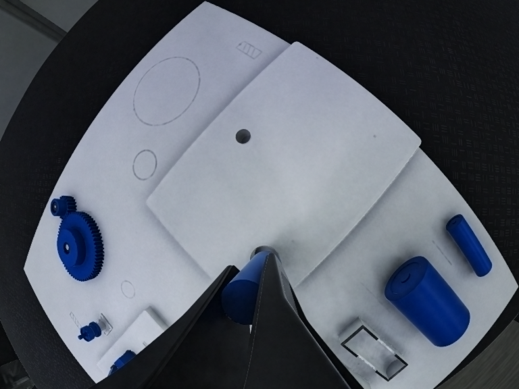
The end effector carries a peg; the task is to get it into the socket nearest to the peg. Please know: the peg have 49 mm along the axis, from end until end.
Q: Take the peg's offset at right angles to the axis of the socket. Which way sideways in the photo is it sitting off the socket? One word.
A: right
